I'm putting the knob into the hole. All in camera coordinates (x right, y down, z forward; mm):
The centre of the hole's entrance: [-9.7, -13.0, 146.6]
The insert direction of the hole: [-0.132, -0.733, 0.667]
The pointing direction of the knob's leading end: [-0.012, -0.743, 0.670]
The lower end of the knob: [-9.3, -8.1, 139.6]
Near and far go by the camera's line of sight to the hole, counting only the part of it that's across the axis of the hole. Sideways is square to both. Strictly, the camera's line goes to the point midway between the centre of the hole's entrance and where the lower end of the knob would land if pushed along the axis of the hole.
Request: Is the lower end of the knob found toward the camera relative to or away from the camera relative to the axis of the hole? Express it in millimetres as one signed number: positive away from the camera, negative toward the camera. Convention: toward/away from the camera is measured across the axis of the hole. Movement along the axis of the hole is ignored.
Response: -1.9

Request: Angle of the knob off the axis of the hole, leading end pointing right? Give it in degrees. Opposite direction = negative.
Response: 7

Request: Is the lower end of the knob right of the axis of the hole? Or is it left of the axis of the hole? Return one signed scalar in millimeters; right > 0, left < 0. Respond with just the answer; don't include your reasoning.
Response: -0.7
